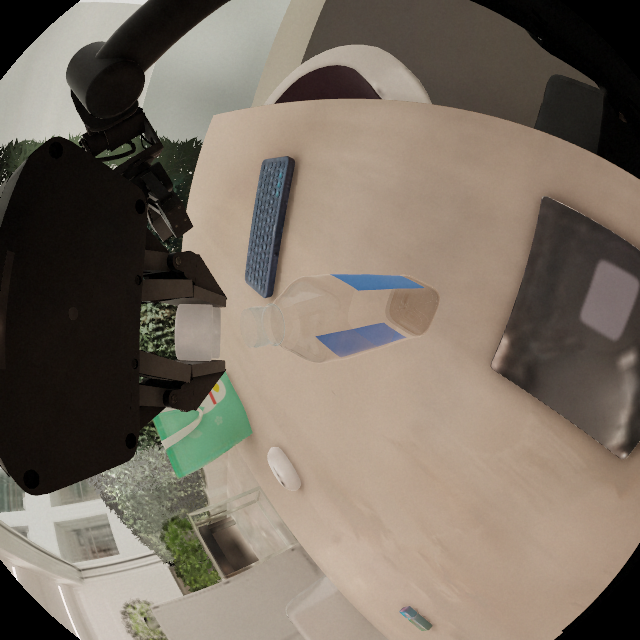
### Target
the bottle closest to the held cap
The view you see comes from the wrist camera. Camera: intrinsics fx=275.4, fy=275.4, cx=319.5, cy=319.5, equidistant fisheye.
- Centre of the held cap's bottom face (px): (219, 333)
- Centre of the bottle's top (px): (251, 327)
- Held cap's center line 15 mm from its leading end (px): (193, 332)
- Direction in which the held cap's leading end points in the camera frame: [0.92, 0.04, 0.40]
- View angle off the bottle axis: 64°
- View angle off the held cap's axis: 87°
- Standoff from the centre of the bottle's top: 24.5 mm
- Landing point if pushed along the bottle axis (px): (256, 327)
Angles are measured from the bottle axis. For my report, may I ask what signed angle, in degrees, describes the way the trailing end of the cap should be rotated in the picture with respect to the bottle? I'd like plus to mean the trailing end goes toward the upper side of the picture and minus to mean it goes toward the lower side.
-10°
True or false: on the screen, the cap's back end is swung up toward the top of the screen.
True
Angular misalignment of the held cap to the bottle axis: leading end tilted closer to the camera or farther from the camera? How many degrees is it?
16° closer
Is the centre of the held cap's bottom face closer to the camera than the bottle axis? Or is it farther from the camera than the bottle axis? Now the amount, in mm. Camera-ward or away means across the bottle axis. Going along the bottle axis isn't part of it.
8.0 mm closer
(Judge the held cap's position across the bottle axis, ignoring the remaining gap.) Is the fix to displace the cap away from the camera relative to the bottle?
Yes
